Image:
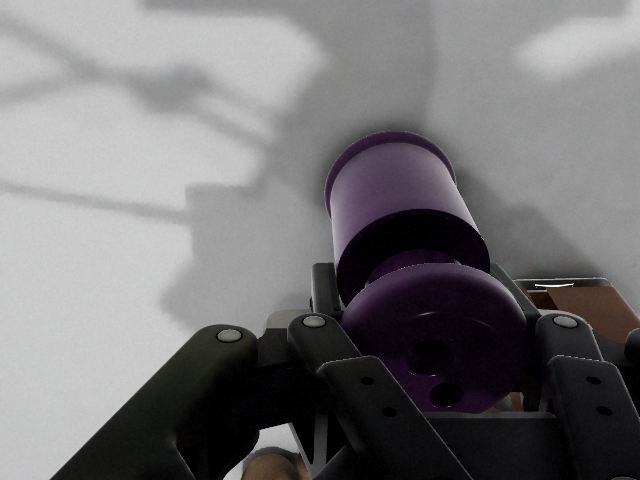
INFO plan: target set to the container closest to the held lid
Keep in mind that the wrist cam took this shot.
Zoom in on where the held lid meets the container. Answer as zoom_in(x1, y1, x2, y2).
zoom_in(290, 100, 590, 400)
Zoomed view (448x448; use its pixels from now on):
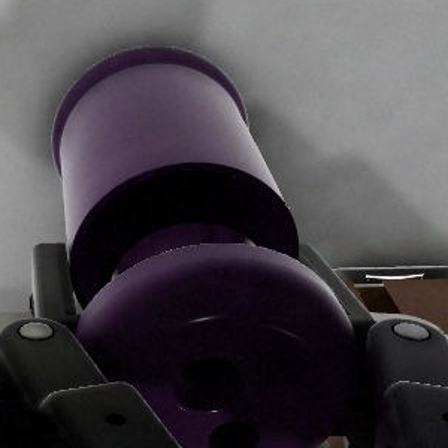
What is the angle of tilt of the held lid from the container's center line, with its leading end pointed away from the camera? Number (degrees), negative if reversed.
-1
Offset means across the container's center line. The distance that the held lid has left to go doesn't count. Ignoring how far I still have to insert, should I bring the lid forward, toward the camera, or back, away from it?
I should bring it forward.
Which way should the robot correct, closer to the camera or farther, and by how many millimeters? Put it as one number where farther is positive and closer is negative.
-2.6 mm
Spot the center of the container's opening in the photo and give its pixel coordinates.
(183, 263)
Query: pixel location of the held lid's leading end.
(189, 288)
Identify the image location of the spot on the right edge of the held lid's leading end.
(267, 269)
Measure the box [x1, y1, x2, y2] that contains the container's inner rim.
[77, 170, 290, 345]
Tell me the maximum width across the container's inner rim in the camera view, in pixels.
215 px
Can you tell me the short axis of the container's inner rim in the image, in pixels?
172 px
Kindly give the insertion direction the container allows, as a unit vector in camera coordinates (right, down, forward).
[-0.02, -0.52, 0.86]
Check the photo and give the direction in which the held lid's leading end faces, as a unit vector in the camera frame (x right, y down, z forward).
[-0.02, -0.53, 0.84]
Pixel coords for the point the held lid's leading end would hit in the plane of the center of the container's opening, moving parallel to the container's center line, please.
(185, 275)
